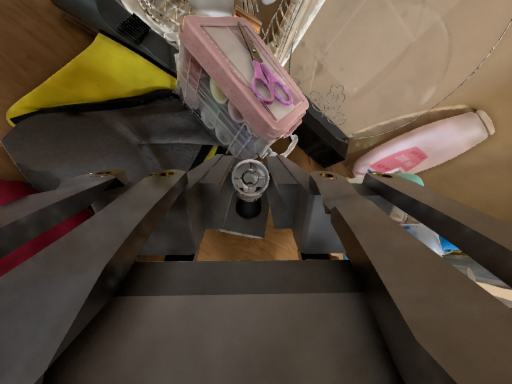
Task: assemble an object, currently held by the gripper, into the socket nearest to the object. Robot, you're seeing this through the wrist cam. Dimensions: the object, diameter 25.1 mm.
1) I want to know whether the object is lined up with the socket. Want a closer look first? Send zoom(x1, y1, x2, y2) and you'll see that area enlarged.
zoom(200, 130, 310, 240)
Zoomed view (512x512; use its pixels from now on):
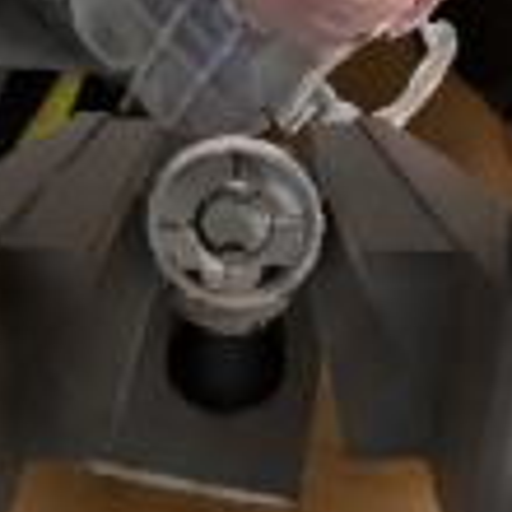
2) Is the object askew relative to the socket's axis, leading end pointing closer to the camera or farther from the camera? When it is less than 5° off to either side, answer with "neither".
Farther
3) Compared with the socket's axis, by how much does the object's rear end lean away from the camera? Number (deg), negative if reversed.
-10
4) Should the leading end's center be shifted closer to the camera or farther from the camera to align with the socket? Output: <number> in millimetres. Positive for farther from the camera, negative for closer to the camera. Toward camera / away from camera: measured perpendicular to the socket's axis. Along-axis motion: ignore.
-11.8
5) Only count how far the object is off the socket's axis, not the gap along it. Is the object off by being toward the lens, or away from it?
Away from the lens, 11.8 mm.
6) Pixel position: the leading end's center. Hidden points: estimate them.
[231, 266]
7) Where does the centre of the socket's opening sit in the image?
[226, 347]
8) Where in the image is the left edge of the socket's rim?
[160, 347]
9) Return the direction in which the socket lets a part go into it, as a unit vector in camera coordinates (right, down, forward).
[-0.05, 0.32, 0.95]
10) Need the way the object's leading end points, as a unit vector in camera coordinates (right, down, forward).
[-0.05, 0.15, 0.99]
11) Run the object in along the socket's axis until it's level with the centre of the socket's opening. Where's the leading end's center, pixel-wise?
[231, 291]
